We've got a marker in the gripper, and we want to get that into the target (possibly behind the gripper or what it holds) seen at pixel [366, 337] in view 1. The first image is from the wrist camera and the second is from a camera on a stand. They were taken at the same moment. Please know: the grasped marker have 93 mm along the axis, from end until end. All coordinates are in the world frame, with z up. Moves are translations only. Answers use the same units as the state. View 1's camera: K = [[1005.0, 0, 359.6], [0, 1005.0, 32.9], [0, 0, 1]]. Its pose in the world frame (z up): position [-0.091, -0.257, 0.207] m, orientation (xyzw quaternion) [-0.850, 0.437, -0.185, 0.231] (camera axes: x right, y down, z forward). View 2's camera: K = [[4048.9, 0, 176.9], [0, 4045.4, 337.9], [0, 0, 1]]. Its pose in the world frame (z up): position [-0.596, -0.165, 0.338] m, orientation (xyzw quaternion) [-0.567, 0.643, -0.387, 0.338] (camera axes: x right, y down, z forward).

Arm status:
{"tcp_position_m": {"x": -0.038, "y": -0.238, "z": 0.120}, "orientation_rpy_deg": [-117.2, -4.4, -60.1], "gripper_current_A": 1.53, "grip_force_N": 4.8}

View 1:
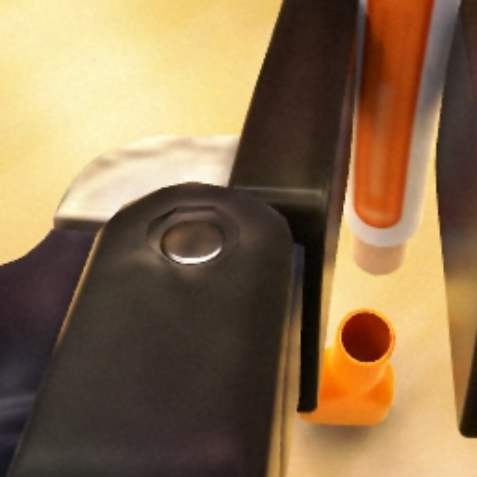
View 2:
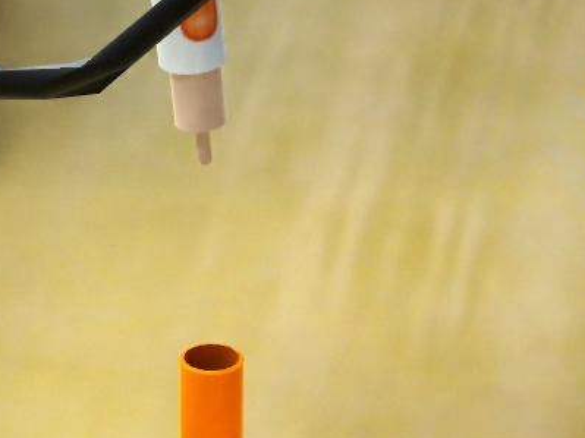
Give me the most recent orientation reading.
[-117.2, -4.4, -60.1]
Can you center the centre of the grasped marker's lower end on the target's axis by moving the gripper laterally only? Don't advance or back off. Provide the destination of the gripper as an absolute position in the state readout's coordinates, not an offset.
{"x": -0.035, "y": -0.240, "z": 0.120}
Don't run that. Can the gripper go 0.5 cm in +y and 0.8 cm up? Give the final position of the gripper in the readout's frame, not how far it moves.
{"x": -0.038, "y": -0.233, "z": 0.128}
